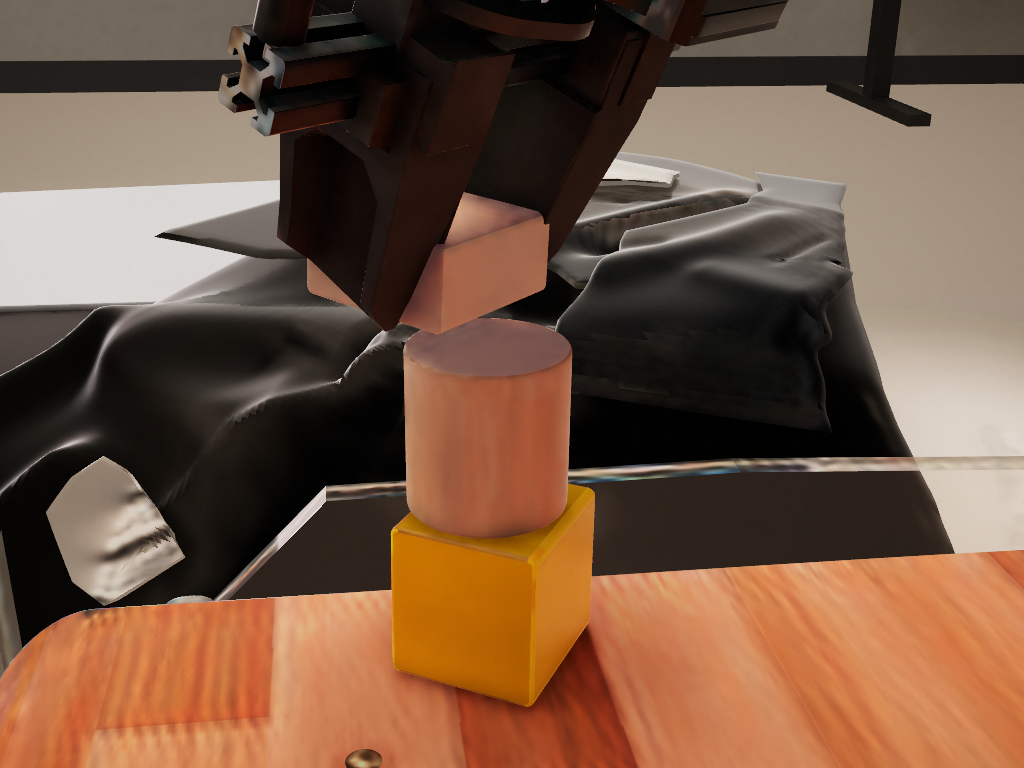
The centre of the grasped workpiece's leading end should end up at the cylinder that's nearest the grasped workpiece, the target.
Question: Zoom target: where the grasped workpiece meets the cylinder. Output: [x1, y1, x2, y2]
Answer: [50, 0, 590, 540]
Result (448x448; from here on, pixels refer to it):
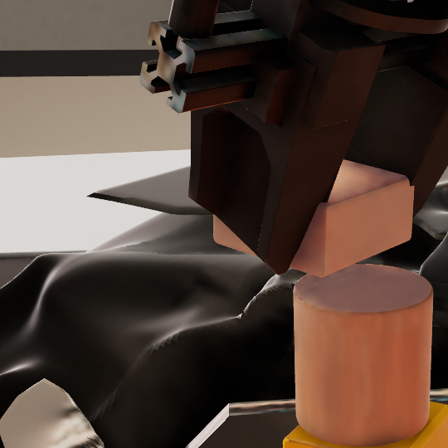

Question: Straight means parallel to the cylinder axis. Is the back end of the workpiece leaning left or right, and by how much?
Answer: Right, 2°

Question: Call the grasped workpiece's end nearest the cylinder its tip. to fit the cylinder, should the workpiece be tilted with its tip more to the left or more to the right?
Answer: right

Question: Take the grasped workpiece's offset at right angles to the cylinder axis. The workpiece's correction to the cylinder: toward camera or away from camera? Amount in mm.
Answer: Toward camera, 4.5 mm.

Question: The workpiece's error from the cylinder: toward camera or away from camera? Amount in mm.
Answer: Away from camera, 4.5 mm.

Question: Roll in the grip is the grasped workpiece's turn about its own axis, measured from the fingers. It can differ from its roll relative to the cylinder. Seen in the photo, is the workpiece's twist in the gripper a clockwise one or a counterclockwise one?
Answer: It's a counterclockwise twist.

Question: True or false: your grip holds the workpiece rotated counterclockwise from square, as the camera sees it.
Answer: True

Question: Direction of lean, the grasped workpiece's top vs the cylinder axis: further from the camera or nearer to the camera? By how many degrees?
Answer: Nearer, 1°

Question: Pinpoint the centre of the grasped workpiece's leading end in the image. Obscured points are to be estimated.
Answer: [313, 242]

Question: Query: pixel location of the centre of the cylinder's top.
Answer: [363, 286]

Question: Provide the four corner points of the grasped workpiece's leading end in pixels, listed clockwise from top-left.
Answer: [211, 242], [304, 210], [412, 241], [324, 279]

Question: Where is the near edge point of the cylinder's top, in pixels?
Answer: [365, 312]

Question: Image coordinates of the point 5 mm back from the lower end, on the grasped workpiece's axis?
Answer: [314, 219]

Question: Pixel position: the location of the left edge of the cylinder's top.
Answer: [292, 286]

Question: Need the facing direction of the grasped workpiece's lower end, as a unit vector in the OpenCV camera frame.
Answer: [-0.05, 0.91, 0.40]

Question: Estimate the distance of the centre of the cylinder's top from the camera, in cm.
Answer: 21.2 cm

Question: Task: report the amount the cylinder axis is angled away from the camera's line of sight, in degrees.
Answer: 69°

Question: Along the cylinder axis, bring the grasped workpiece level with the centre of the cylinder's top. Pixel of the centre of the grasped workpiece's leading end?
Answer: [314, 278]

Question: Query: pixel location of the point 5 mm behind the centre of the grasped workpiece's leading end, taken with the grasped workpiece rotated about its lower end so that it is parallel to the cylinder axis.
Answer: [313, 219]
